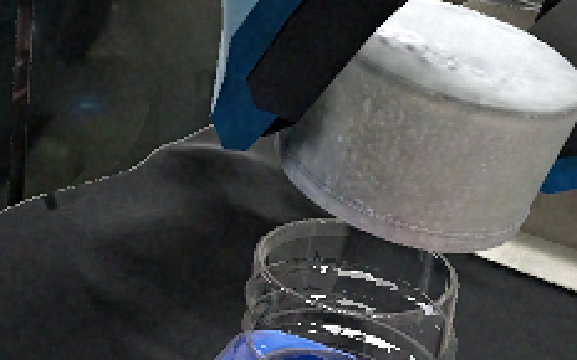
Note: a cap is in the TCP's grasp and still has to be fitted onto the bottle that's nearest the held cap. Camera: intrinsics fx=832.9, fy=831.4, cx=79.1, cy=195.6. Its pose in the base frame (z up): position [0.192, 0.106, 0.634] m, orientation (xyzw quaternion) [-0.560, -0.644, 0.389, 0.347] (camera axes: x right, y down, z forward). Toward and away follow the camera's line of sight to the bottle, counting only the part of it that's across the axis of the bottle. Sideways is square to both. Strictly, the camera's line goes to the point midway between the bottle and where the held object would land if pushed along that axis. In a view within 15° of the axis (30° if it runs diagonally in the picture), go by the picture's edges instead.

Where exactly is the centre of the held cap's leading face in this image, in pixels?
(394, 173)
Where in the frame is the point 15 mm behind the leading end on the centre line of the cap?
(431, 94)
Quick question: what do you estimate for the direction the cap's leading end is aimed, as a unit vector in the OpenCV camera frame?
[-0.15, 0.80, 0.59]
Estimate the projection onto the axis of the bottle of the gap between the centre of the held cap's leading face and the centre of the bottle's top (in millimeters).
16.8
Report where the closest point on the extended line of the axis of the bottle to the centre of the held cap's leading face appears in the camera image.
(370, 174)
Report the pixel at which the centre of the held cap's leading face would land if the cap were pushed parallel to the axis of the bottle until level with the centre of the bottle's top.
(377, 260)
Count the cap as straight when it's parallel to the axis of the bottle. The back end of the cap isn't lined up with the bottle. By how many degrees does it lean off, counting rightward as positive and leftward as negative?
+11.1°
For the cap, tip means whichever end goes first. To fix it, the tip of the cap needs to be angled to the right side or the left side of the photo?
It needs to be angled to the right side.
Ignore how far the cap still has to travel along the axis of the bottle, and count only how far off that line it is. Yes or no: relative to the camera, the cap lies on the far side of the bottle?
Yes
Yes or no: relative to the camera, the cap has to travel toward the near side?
Yes
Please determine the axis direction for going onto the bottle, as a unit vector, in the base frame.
[0.00, 0.00, -1.00]
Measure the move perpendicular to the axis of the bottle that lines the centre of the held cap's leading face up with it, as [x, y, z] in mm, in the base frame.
[1.0, -4.1, 0.0]
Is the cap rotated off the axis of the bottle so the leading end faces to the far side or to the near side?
Far side
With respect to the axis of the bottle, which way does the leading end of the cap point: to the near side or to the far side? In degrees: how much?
5.4° to the far side
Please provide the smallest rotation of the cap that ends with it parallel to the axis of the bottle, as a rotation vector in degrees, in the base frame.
[9, -8, 0]
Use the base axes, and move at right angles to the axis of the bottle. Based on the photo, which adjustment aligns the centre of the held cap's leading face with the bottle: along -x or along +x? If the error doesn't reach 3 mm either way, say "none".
none
